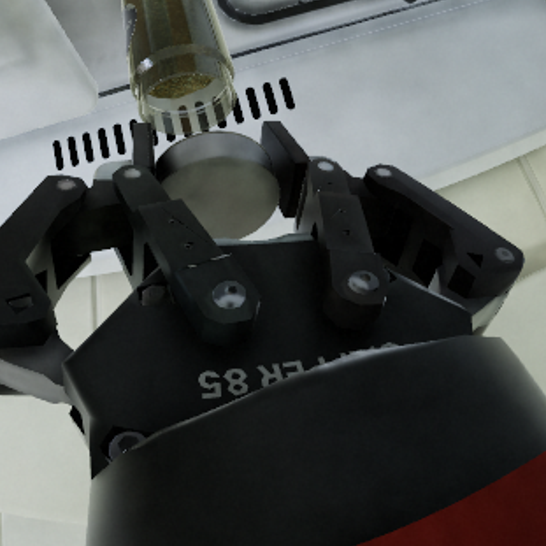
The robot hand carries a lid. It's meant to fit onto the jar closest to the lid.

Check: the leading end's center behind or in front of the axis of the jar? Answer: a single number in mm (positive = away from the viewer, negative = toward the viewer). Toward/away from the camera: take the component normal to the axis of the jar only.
3.9
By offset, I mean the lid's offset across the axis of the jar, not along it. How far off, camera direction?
3.9 mm too far from the camera.
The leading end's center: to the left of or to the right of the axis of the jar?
Right
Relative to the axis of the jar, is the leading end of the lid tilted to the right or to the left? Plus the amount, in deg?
1° right
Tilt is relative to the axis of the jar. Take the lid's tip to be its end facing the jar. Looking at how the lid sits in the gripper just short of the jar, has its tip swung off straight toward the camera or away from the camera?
Its tip has swung 18° away from the camera.
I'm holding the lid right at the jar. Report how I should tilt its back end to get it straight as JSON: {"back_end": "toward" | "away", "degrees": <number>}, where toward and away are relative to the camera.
{"back_end": "away", "degrees": 18}
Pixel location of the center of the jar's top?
[187, 106]
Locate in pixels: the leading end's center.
[211, 179]
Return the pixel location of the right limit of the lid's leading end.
[272, 167]
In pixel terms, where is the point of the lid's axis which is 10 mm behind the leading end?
[215, 199]
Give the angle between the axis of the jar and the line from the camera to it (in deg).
52
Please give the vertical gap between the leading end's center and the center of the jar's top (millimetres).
32.7
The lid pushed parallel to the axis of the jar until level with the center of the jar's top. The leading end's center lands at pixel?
[198, 110]
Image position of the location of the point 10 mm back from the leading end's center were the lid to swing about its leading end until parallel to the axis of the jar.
[216, 203]
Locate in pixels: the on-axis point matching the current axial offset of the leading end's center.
[200, 176]
